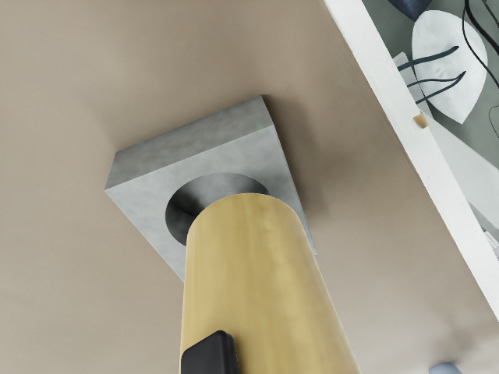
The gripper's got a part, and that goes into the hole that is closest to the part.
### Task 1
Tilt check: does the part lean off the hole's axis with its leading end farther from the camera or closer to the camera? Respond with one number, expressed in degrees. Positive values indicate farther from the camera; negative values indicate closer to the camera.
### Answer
+6
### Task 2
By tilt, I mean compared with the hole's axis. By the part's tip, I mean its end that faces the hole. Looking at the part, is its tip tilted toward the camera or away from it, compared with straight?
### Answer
away
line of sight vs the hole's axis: 44 degrees
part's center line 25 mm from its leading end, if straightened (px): (251, 268)
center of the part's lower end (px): (245, 239)
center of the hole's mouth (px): (221, 216)
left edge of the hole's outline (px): (166, 225)
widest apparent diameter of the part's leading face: 114 px
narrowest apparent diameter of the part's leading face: 85 px
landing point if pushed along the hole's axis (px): (240, 212)
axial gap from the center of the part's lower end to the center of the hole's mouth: 28 mm
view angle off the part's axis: 42 degrees
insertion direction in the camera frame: [-0.15, -0.62, 0.77]
